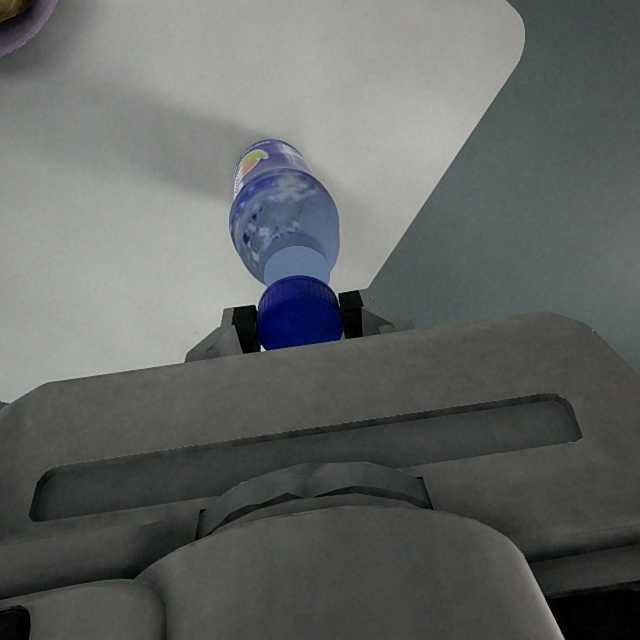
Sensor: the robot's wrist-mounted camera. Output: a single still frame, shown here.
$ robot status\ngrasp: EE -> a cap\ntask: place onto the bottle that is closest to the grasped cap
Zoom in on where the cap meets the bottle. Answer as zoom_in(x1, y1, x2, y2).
zoom_in(230, 200, 400, 370)
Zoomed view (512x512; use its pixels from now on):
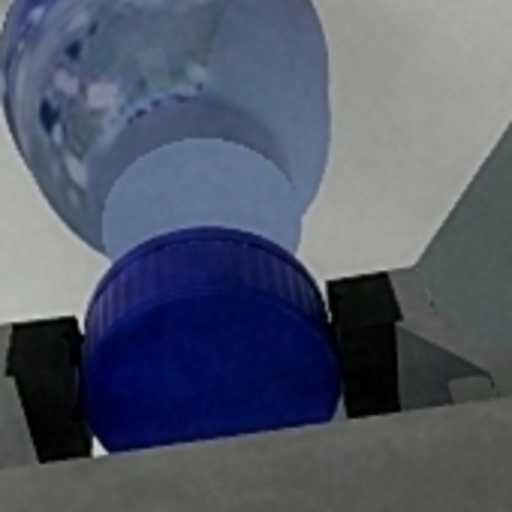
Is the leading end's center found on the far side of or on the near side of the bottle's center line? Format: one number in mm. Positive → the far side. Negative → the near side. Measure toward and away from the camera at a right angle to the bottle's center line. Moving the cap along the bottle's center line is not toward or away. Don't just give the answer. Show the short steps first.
Leading end at (207,333), bottle at (204,229)
Gap along the axis ≈ 17.2 mm
Pushed straight on, it lands at (196,281)
Its miss has a component of 48.8 px to the far side
Scale that way ≈ 4.99 px/mm
Offset = 48.8 / 4.99 = 9.8 mm
Answer: 9.8
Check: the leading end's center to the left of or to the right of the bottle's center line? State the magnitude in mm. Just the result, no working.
left, 3.3 mm
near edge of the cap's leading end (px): (182,227)
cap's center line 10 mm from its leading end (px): (211,368)
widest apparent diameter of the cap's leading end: 244 px
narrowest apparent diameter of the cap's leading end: 202 px
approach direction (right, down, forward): [-0.16, -0.56, 0.81]
